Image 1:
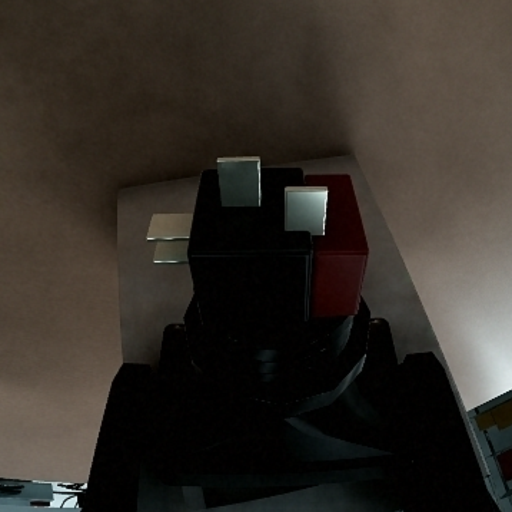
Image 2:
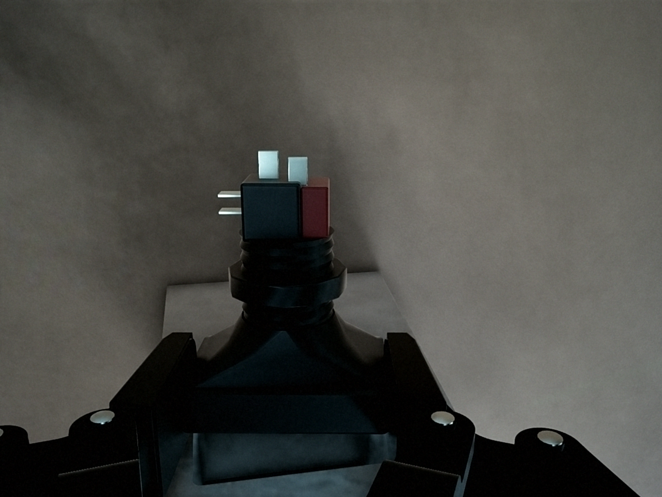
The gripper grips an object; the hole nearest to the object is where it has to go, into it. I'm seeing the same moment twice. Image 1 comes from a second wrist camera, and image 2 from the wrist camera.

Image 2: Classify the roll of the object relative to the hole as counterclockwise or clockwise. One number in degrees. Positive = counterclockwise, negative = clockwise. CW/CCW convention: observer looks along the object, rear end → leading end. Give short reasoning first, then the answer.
Across its leading end, its midline runs from (194, 398) to (386, 399)
Matched to the hole, that would run from (192, 408) to (383, 390)
So it's rolled about 11° clockwise
Answer: -11
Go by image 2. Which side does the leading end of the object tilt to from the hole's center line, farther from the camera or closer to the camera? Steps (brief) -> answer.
Leading end at (290, 399)
50 mm back along its center line: (286, 212)
If it were straight, that would be at (289, 225)
The difference has a component of 15.9 px farther from the camera
At about 1.69 px/mm, that's 15.9 / 1.69 = 9.4 mm
Its rear end leans asin(9.4 / 50) = 11° that way, so its leading end points closer to the camera
Answer: closer
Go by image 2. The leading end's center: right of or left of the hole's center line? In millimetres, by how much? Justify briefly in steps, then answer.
Leading end at (290, 399), hole at (290, 423)
Gap along the axis ≈ 8.6 mm
Pushed straight in, it lands at (290, 424)
Its miss has a component of 0.5 px left
Scale that way ≈ 3.72 px/mm
Offset = 0.5 / 3.72 = 0.1 mm
Answer: 0.1 mm left
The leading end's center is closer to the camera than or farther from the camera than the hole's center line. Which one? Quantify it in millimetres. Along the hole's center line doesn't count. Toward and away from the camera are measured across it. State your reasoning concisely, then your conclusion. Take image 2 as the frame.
Image 2: leading end at (290, 399), hole at (290, 423)
Image 1: leading end at (279, 412), hole at (279, 419)
Let g be the gap along the axis, d the offset away from image 2's camera, and s the offset to the right in image 2
s ≈ -0.1 mm
In image 2 it looks 6.2 mm out along the axis: 0.75 g + 0.66 d = 6.2
In image 1 it looks 1.5 mm out along the axis: 0.22 g + 0.95 d + 0.2 s = 1.5
Solving: g = 8.6 mm, d = -0.4 mm
Answer: 0.4 mm closer
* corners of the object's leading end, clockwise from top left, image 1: (173, 348), (379, 342), (406, 476), (160, 486)
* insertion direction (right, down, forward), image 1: [-0.07, 0.61, 0.79]
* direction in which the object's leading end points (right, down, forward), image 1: [-0.04, 0.75, 0.67]
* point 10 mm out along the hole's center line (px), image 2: (290, 394)
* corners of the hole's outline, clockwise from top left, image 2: (193, 391), (368, 374), (401, 460), (192, 486)
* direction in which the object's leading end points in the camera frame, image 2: [0.00, 0.96, 0.26]
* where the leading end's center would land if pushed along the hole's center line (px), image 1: (279, 420)
